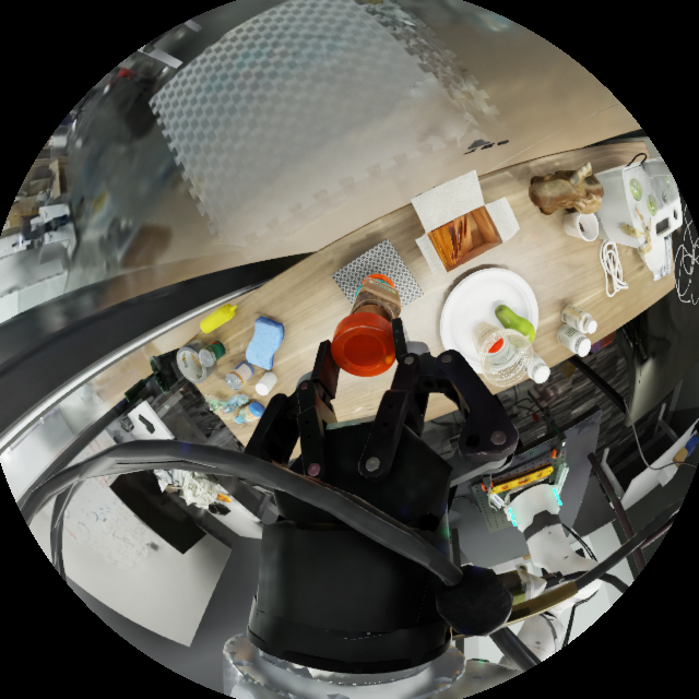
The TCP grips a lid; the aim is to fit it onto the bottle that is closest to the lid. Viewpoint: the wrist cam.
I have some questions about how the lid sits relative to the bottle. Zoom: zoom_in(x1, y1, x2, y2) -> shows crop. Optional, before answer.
zoom_in(300, 250, 430, 380)
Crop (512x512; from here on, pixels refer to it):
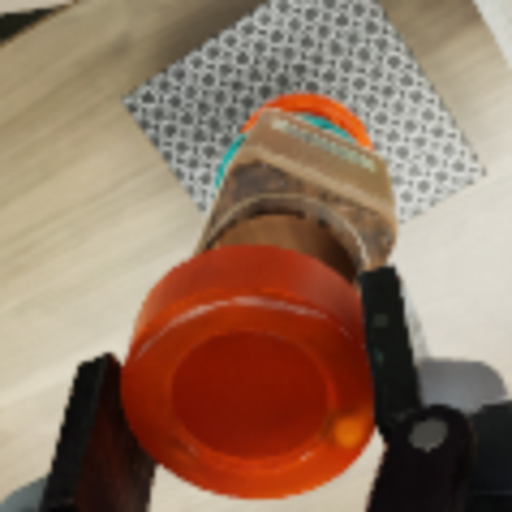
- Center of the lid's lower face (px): (256, 354)
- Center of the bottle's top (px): (281, 292)
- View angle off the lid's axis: 33°
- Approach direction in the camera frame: [0.14, -0.41, 0.90]

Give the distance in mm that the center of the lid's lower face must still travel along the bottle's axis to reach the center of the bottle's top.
Unclear at this size: probably 32 to 54 mm. A closer look would settle it.
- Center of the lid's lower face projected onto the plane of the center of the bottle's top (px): (270, 291)
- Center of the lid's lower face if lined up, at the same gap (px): (268, 355)
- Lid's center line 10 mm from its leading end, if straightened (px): (251, 377)

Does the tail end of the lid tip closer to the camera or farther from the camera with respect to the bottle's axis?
Farther

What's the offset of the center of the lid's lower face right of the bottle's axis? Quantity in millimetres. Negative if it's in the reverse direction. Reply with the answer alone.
-2.2

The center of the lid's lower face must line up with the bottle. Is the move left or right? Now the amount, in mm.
2.2 mm right
